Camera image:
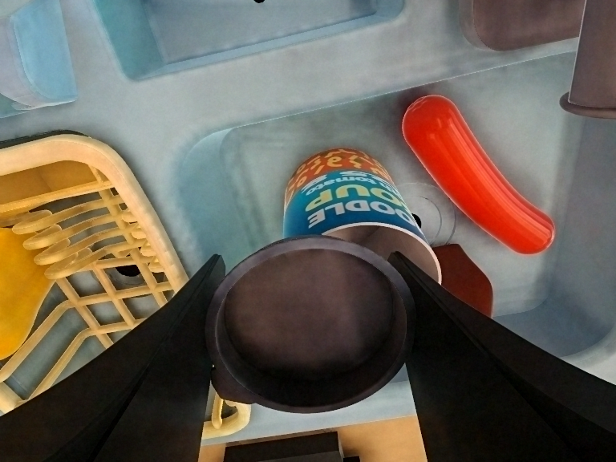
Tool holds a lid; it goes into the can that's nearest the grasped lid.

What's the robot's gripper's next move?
Swing the lid's tail end 3° to the left and 9° away from the viewer, pivoting on its leading end. Move the lid 19.3 mm to the right and 6.7 mm away from the viewer. Then push it straight in.
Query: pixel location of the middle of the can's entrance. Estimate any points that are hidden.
(360, 291)
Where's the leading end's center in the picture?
(310, 313)
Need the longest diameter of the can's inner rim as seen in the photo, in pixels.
156 px
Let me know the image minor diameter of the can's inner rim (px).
118 px
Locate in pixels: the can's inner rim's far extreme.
(366, 344)
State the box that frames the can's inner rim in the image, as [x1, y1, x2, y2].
[283, 224, 438, 345]
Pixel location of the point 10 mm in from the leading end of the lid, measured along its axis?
(312, 332)
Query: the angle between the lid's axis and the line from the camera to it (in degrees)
35°
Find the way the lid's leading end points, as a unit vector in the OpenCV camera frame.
[-0.05, -0.38, 0.92]
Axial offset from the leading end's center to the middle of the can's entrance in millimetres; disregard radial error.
15.0 mm
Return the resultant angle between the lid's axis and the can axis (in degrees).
9°
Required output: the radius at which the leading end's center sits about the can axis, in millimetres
20.5 mm
